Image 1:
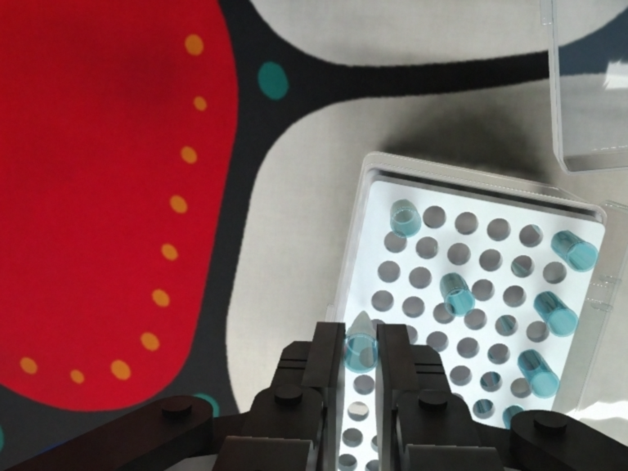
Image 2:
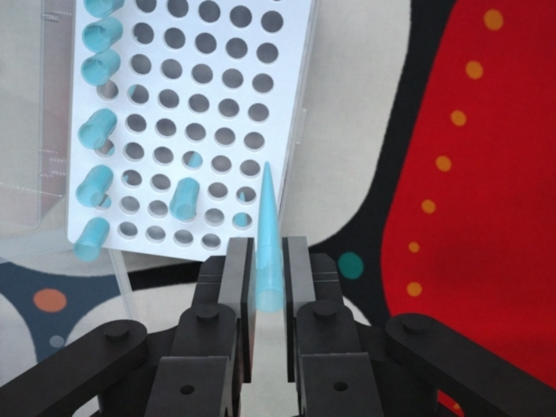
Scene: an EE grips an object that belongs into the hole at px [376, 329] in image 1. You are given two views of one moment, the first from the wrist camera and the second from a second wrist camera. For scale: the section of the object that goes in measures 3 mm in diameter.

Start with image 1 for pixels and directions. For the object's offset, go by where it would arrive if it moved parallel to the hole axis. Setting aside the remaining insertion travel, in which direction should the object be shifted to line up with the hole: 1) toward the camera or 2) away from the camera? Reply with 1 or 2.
2
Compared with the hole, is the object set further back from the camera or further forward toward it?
Further forward
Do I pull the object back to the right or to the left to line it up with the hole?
right
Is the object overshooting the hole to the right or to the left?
left
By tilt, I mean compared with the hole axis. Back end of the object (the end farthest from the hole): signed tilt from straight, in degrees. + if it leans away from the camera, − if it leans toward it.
-12.9°
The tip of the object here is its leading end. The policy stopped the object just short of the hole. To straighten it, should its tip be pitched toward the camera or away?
Its tip should be pitched toward the camera.
